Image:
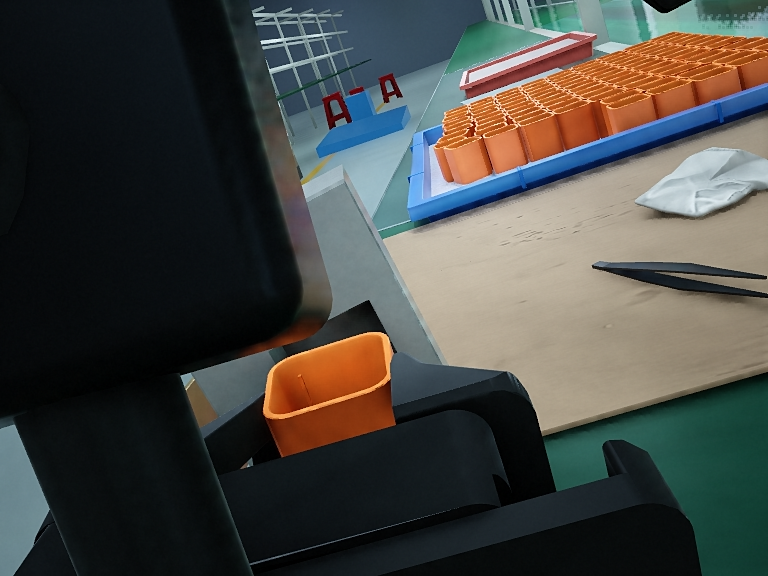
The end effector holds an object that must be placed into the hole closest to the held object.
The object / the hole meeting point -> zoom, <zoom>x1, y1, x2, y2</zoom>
<zoom>250, 280, 510, 540</zoom>
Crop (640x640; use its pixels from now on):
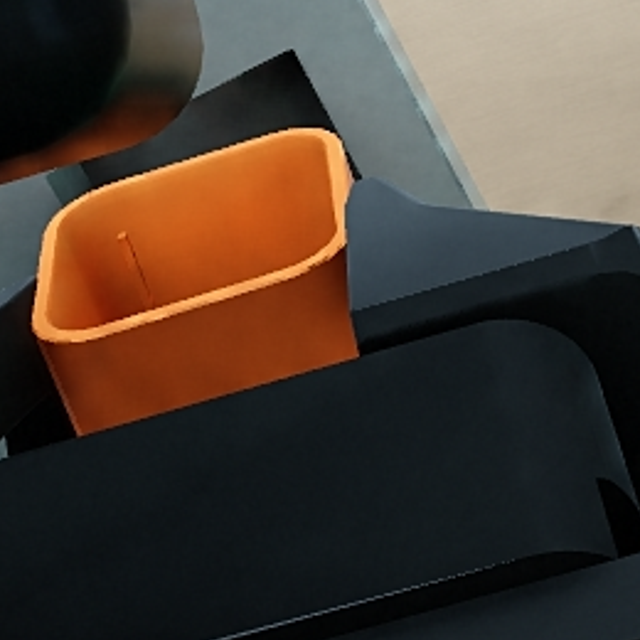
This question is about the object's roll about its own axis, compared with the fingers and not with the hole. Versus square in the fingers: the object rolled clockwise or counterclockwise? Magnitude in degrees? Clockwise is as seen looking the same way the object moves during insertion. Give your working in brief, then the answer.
Across its leading end, its midline runs from (128, 331) to (357, 261)
Square in the fingers, that would run from (128, 330) to (357, 262)
So it's rolled about 1° counterclockwise
Answer: counterclockwise, 1°
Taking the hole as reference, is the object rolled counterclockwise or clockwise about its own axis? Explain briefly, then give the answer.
Across its leading end, its midline runs from (128, 331) to (357, 261)
Matched to the hole, that would run from (137, 348) to (349, 244)
So it's rolled about 10° clockwise
Answer: clockwise
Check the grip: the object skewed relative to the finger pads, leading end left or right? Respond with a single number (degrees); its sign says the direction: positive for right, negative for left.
-1
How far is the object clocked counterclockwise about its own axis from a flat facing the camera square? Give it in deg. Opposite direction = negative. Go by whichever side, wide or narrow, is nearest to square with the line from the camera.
16
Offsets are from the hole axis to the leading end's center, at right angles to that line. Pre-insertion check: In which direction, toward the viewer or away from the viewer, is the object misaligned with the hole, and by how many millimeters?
Toward the viewer, 2.1 mm
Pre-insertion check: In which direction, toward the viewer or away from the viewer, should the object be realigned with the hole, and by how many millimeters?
Away from the viewer, 2.1 mm
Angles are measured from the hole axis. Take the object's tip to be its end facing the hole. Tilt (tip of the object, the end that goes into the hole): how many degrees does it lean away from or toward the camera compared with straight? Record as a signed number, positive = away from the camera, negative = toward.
-5°
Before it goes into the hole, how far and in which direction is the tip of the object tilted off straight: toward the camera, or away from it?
5° toward the camera
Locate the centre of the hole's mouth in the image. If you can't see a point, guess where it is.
(240, 238)
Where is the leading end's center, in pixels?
(242, 296)
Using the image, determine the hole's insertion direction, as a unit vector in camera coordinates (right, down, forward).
[-0.06, -0.26, 0.96]
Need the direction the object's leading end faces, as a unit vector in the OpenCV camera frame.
[-0.06, -0.34, 0.94]
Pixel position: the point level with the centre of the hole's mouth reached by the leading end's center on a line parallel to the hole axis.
(239, 222)
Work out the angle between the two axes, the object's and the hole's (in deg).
5°
